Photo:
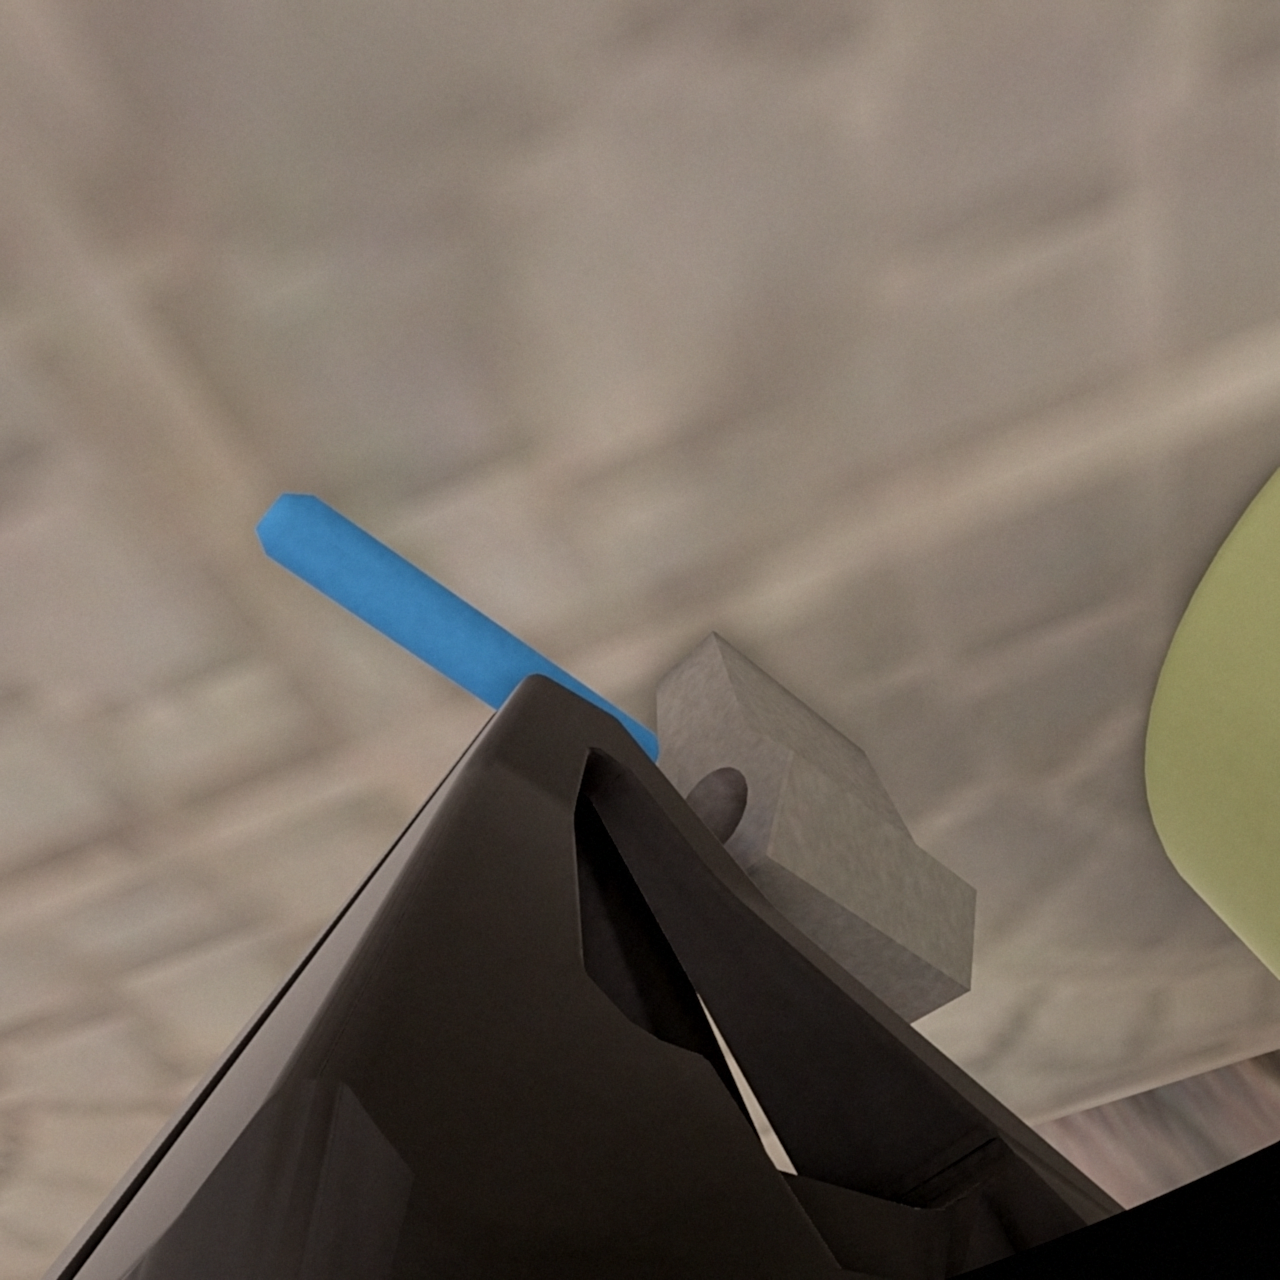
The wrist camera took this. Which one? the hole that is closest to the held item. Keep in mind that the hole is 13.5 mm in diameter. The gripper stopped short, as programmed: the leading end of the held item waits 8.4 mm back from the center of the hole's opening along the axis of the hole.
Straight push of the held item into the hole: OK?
Not yet. Move the held item 8.4 mm toward the viewer. Then push it straight in.
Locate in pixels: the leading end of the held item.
(638, 764)
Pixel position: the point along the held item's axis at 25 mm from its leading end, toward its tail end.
(495, 666)
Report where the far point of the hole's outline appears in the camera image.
(686, 796)
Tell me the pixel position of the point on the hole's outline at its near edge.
(736, 829)
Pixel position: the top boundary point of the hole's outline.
(737, 768)
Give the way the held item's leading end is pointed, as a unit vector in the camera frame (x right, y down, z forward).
[0.73, 0.56, 0.39]
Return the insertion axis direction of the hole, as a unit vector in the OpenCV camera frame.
[0.73, 0.55, 0.39]
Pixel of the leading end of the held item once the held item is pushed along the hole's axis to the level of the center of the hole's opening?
(681, 793)
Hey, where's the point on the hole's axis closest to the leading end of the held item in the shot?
(664, 781)
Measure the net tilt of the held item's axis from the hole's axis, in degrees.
1
